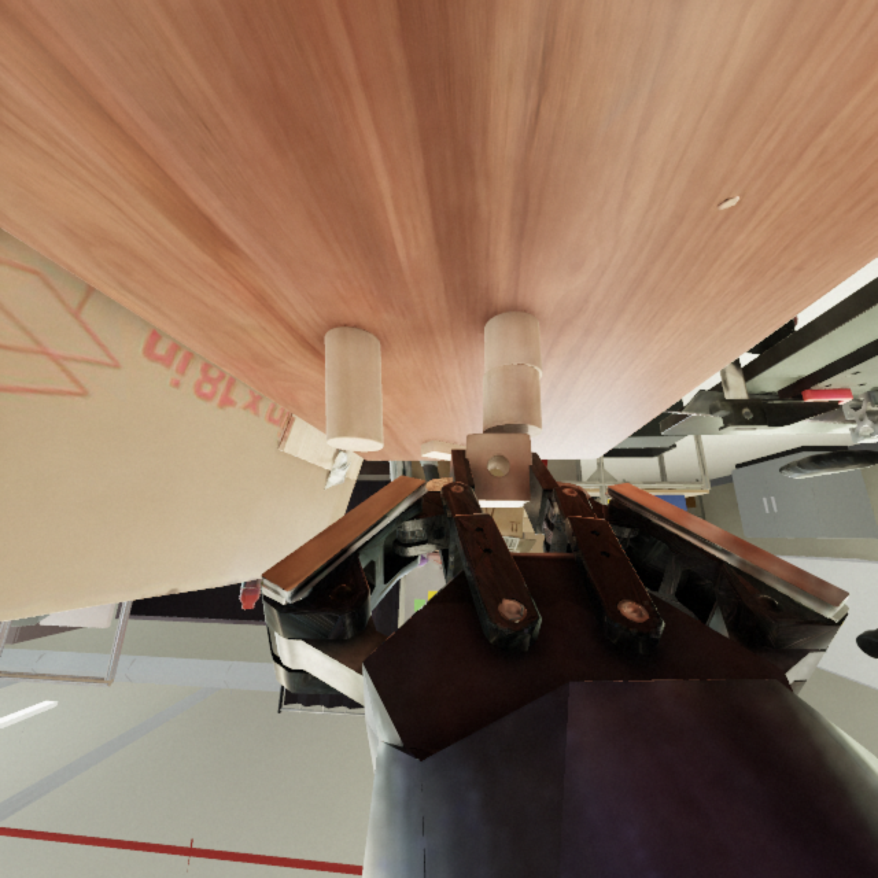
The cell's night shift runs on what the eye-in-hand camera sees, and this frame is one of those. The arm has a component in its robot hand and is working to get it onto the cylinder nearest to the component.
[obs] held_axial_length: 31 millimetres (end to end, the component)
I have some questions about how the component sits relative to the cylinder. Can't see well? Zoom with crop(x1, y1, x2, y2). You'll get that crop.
crop(430, 380, 580, 530)
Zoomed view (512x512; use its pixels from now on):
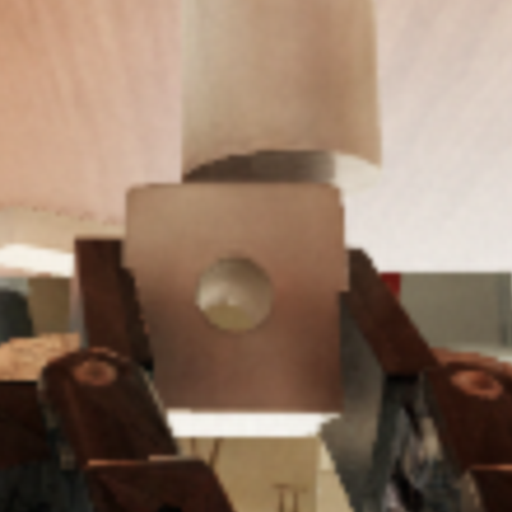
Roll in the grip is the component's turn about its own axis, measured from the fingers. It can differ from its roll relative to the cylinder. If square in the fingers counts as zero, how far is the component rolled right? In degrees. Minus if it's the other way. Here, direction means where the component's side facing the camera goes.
-7.4
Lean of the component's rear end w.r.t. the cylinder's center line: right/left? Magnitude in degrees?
left, 0.3°
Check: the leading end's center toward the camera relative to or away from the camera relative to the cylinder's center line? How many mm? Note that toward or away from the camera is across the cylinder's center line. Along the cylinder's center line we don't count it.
Unclear from this view: probably between 9 mm toward and 2 mm away. A closer look or another angle would help.
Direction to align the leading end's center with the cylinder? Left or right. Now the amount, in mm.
right, 8 mm
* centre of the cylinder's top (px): (280, 181)
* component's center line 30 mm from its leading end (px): (230, 422)
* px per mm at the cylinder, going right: 7.1
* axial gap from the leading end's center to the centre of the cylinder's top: 4 mm
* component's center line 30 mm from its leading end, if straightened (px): (231, 423)
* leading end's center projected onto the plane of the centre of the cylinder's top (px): (225, 184)
